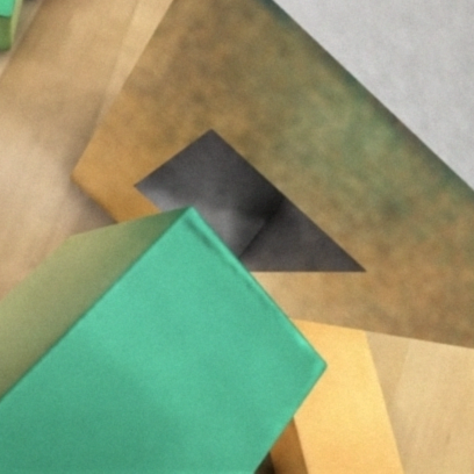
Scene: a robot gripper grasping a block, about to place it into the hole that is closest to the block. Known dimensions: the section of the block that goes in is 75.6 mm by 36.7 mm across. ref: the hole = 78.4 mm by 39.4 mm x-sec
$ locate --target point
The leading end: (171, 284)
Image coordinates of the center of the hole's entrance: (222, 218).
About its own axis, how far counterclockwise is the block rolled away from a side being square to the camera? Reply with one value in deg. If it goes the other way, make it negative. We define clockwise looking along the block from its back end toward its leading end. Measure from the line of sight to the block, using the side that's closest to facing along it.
-17

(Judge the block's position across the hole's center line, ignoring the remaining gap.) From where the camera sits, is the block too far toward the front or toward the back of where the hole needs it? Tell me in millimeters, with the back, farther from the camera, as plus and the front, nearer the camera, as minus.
-8.5 mm

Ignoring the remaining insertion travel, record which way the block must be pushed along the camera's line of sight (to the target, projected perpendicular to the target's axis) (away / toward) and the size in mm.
Away, 8.5 mm

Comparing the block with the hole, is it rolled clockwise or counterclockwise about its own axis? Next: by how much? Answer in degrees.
clockwise, 7 deg

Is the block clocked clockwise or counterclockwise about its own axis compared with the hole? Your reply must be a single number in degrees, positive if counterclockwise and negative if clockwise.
-7

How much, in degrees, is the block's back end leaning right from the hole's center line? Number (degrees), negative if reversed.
-4

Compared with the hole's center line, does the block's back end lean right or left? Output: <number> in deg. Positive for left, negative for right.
4

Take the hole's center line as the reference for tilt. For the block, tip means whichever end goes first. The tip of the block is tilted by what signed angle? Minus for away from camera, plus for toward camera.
-9°
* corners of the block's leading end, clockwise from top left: (71, 233), (194, 201), (331, 364), (158, 332)
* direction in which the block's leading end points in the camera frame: [0.64, -0.61, 0.46]
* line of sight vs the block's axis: 73 deg
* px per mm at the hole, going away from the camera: 1.1
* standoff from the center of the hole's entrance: 21.1 mm
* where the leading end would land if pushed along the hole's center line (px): (229, 211)
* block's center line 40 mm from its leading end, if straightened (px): (43, 444)
